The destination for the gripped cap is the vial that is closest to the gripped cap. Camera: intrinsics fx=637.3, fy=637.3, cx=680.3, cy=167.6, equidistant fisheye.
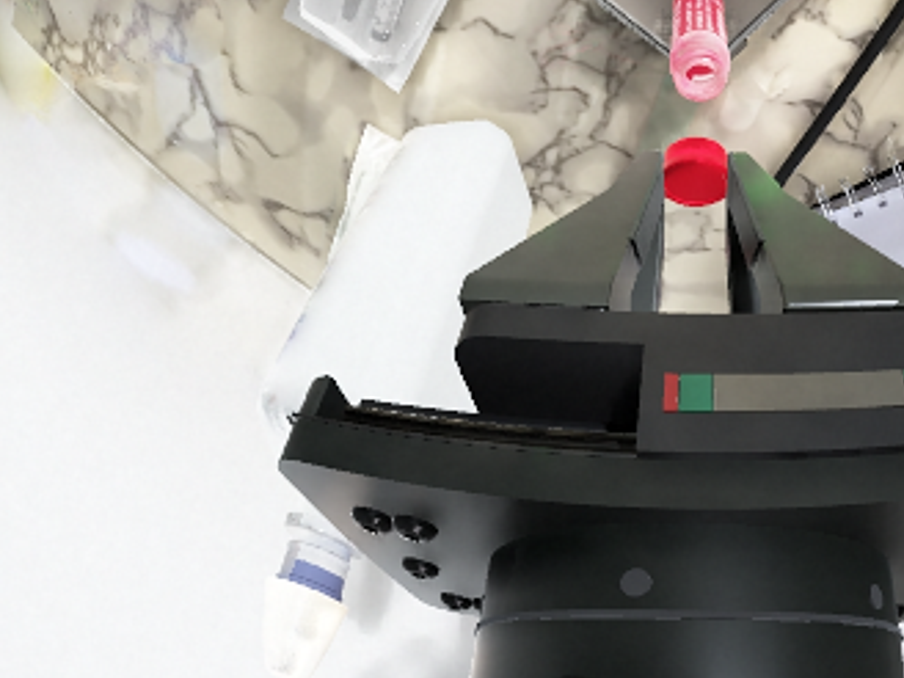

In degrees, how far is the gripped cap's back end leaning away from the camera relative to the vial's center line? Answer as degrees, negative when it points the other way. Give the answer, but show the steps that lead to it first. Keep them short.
If it were straight, the gripped cap would be seen about 35° from end-on
It's seen about 49° from end-on
Its back end leans 49 - 35 = 14° further from the camera, so its leading end points nearer to the camera
So: 14
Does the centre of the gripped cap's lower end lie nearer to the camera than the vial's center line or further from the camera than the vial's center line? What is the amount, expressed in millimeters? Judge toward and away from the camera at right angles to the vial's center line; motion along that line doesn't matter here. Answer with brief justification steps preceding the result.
Leading end at (695, 157), vial at (700, 79)
Gap along the axis ≈ 35.3 mm
Pushed straight on, it lands at (694, 89)
Its miss has a component of 10.0 px further from the camera
Scale that way ≈ 2.95 px/mm
Offset = 10.0 / 2.95 = 3.4 mm
So: 3.4 mm further
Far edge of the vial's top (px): (700, 102)
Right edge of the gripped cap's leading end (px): (727, 157)
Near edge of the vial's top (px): (699, 55)
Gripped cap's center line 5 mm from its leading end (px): (695, 172)
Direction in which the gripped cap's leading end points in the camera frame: [0.01, -0.76, 0.65]
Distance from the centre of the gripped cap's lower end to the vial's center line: 3.8 mm
